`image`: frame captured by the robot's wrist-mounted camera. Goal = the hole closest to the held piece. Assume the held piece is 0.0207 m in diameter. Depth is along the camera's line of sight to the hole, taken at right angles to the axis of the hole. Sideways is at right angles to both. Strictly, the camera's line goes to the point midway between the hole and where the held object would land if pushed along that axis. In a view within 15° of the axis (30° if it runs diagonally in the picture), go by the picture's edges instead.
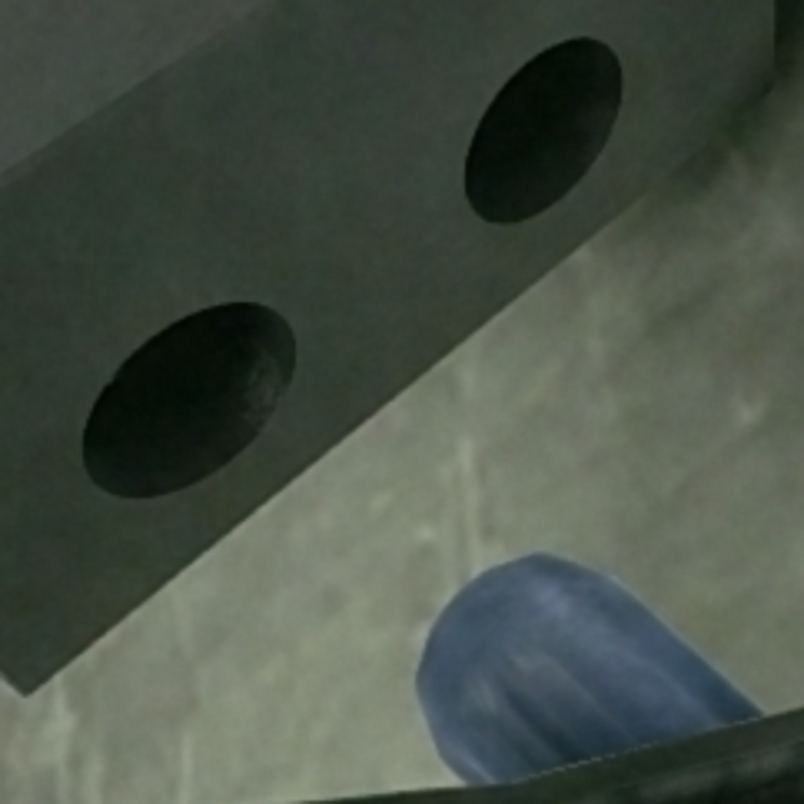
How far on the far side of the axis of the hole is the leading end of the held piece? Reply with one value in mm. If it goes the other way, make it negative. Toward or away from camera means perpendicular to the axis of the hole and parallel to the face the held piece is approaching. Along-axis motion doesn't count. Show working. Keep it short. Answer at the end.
Leading end at (471, 611), hole at (195, 402)
Gap along the axis ≈ 34.0 mm
Pushed straight in, it lands at (237, 383)
Its miss has a component of 14.7 px away from the camera
Scale that way ≈ 6.31 px/mm
Offset = 14.7 / 6.31 = 2.3 mm
So: 2.3
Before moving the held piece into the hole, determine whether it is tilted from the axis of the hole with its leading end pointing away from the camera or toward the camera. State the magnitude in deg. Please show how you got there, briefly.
Leading end at (471, 611)
10 mm back along its center line: (551, 687)
If it were straight, that would be at (550, 687)
The difference has a component of 0.4 px away from the camera
At about 3.87 px/mm, that's 0.4 / 3.87 = 0.1 mm
Its rear end leans asin(0.1 / 10) = 1° that way, so its leading end points toward the camera
So: Toward, 1°
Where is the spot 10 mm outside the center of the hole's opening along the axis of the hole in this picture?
(259, 466)
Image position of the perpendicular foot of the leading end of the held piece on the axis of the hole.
(431, 637)
